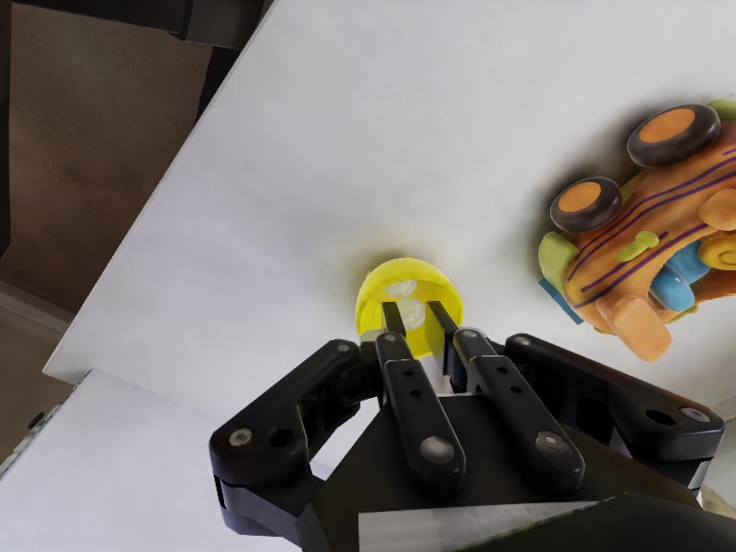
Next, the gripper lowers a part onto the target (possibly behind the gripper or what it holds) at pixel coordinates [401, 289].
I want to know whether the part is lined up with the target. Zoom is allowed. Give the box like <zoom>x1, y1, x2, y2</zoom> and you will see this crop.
<zoom>360, 250, 460, 350</zoom>
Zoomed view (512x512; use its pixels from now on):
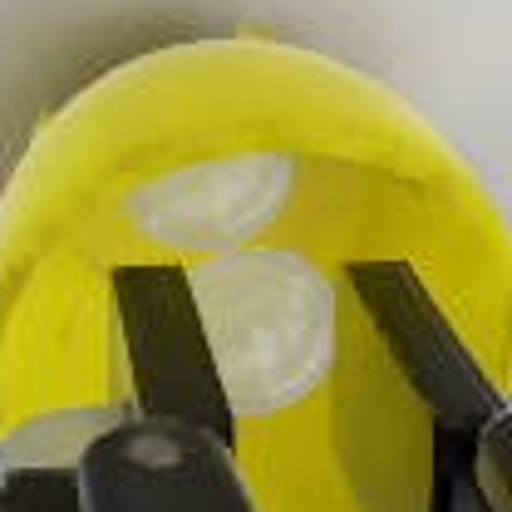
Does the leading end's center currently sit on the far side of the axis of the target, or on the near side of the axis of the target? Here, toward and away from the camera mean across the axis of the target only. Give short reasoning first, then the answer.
Leading end at (243,317), target at (210,200)
Gap along the axis ≈ 19.5 mm
Pushed straight on, it lands at (214,211)
Its miss has a component of 11.6 px to the far side
Scale that way ≈ 7.04 px/mm
Offset = 11.6 / 7.04 = 1.6 mm
Final answer: Far side
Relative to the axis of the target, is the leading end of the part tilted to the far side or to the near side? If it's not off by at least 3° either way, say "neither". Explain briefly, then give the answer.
Leading end at (243,317)
10 mm back along its center line: (260,377)
If it were straight, that would be at (260,379)
The difference has a component of 1.7 px to the near side
At about 7.52 px/mm, that's 1.7 / 7.52 = 0.2 mm
Its rear end leans asin(0.2 / 10) = 1° that way, so its leading end points to the far side
Final answer: neither
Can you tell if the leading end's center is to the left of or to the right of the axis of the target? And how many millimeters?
Right, 0.1 mm
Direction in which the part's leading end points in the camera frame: [-0.06, -0.51, 0.86]
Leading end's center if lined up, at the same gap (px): (239,305)
